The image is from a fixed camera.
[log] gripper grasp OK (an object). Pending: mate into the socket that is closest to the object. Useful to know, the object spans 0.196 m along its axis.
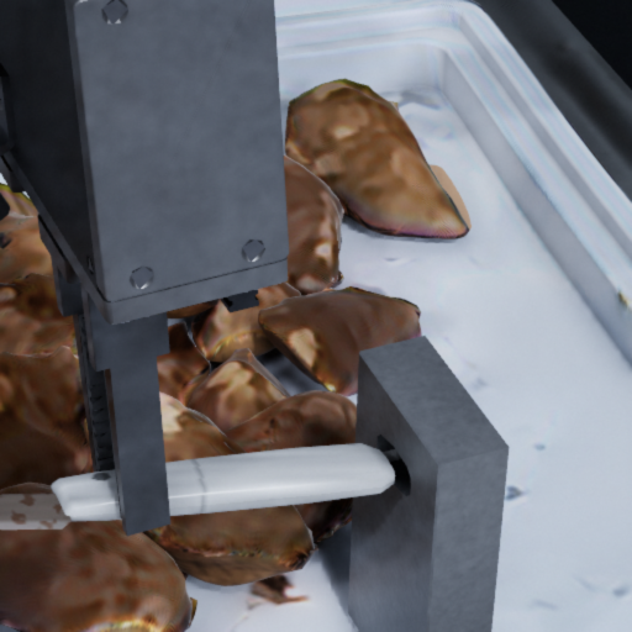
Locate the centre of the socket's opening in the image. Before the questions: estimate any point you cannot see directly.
(393, 465)
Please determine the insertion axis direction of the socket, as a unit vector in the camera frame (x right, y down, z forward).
[0.92, -0.21, 0.32]
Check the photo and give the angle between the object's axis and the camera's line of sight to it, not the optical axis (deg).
67°
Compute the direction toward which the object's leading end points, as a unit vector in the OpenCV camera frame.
[0.93, -0.07, 0.37]
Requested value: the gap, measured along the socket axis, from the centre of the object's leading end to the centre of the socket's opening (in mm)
1.6 mm
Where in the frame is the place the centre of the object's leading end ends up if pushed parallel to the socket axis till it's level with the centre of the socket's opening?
(393, 465)
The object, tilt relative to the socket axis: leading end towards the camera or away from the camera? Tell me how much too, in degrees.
away, 4°
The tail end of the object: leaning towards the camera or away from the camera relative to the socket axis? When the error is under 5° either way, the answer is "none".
none
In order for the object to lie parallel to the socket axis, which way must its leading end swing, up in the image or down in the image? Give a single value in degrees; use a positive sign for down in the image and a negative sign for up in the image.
-8
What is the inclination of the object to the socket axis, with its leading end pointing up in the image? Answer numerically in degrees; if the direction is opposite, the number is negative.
-8
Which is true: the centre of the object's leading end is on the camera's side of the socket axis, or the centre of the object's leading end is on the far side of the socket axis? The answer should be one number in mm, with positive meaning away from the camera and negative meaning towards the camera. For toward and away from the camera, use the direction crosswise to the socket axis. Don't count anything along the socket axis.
-0.1
